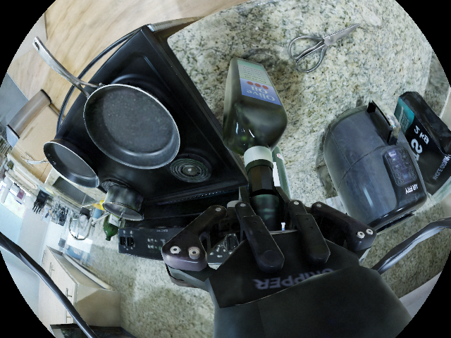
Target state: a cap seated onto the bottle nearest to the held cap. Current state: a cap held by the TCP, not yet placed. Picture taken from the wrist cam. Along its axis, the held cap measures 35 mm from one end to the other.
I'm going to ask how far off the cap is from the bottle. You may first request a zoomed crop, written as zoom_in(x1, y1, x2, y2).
zoom_in(200, 160, 300, 260)
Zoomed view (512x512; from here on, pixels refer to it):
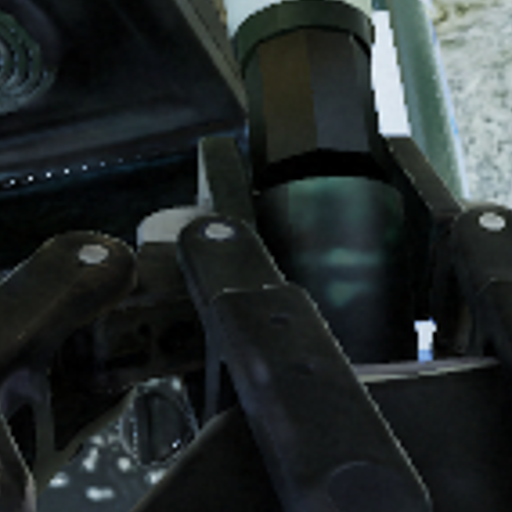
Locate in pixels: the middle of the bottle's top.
x=319, y=181
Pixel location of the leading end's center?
x=319, y=210
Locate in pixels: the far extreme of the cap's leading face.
x=322, y=237
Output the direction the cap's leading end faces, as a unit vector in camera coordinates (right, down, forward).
[0.01, -0.84, 0.54]
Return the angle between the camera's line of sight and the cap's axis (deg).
69°
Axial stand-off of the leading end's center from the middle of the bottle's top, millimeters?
5.8 mm
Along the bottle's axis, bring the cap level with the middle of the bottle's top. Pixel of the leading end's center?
x=316, y=182
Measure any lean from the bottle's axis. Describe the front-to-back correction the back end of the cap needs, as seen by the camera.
Leaning toward the camera
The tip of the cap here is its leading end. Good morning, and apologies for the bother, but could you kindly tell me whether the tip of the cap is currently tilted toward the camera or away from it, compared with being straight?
Toward
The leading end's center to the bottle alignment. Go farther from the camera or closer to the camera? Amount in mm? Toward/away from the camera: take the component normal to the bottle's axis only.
Closer, 0.3 mm
